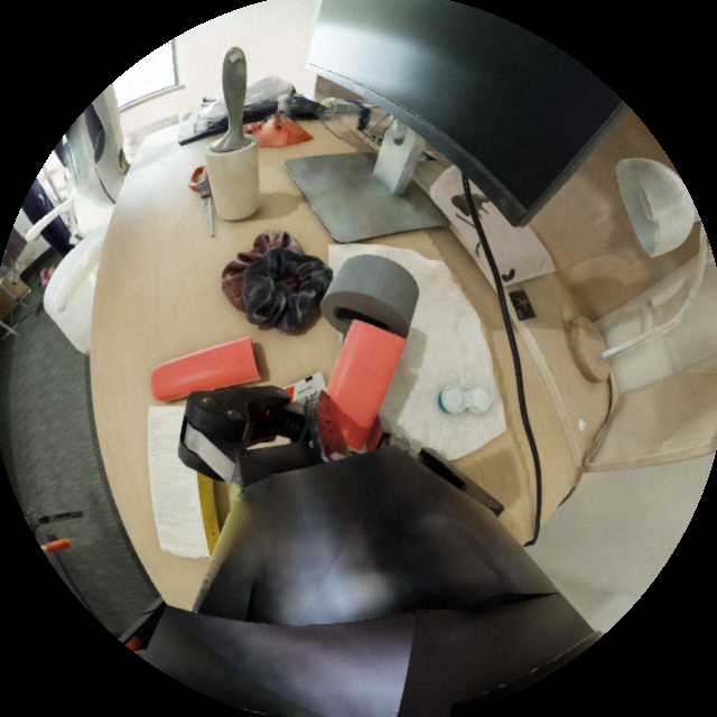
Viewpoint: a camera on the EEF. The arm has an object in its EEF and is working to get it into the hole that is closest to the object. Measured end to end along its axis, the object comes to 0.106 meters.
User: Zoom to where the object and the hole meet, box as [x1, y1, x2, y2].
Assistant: [280, 270, 480, 470]
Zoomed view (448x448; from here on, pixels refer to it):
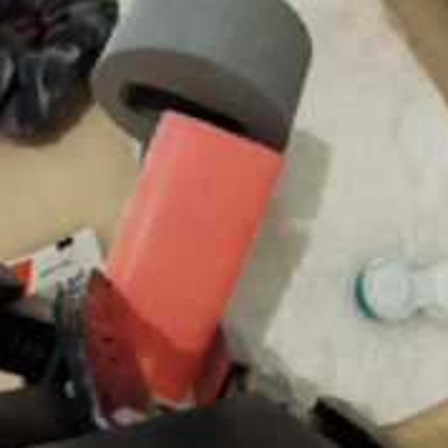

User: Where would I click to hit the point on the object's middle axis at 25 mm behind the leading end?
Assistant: (196, 208)

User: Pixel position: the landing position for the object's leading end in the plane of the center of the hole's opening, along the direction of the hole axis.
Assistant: (228, 125)

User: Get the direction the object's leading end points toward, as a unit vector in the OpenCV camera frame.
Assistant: [0.37, -0.91, 0.16]

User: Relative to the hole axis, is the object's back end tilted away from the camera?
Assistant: yes

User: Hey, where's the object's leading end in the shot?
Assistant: (224, 137)

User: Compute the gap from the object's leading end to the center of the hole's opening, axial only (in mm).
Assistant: 5

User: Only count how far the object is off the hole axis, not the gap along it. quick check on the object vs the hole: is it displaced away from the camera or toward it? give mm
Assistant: toward the camera, 4 mm

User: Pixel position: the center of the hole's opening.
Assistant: (186, 117)

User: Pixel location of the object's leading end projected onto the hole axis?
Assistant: (182, 128)

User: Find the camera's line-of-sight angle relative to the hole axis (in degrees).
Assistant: 60
